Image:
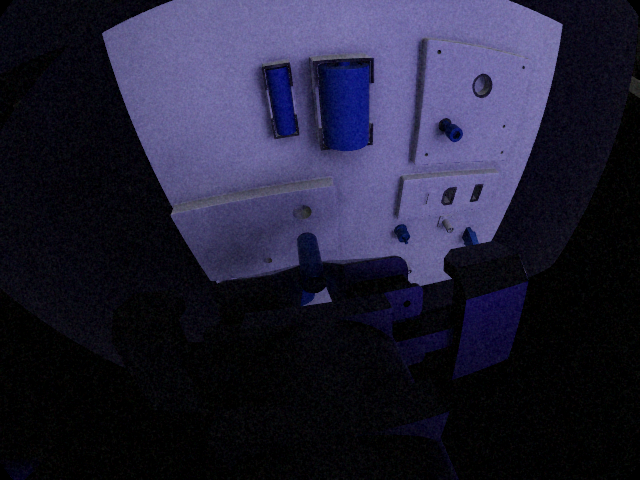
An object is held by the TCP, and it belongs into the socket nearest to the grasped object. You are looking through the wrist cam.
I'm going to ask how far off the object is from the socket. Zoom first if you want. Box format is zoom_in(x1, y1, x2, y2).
zoom_in(240, 200, 400, 360)
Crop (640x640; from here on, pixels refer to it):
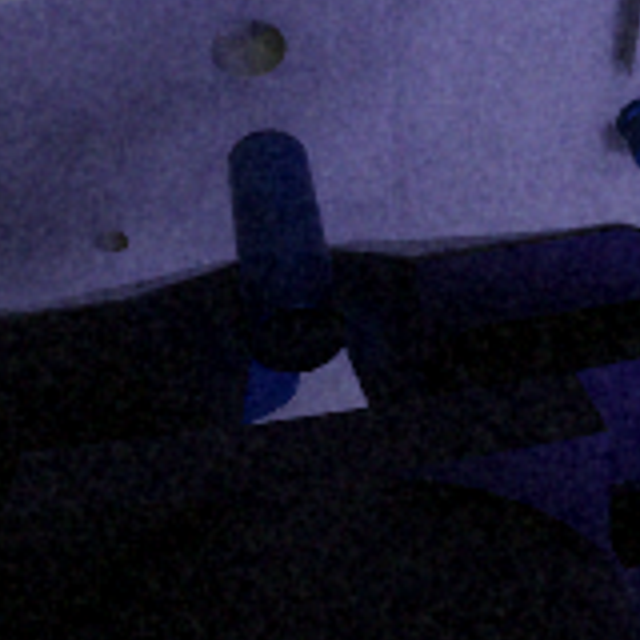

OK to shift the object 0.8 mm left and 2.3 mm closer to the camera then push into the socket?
No. That move goes the wrong way. Swing the object's back end 11° farther from the camera, pivoting on its leading end. Shift the object 0.8 mm left and 2.3 mm farther from the camera. Then slide it straight in.
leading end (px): x=267, y=162
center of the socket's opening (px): x=248, y=50
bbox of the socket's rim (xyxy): [210, 21, 286, 78]
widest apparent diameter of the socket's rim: 76 px
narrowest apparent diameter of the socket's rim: 56 px
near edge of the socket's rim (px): x=244, y=21
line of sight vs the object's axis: 36°
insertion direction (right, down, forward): [-0.13, -0.72, 0.68]
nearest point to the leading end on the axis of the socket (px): x=264, y=170
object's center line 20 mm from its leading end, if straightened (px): x=278, y=241
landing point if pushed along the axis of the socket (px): x=250, y=42
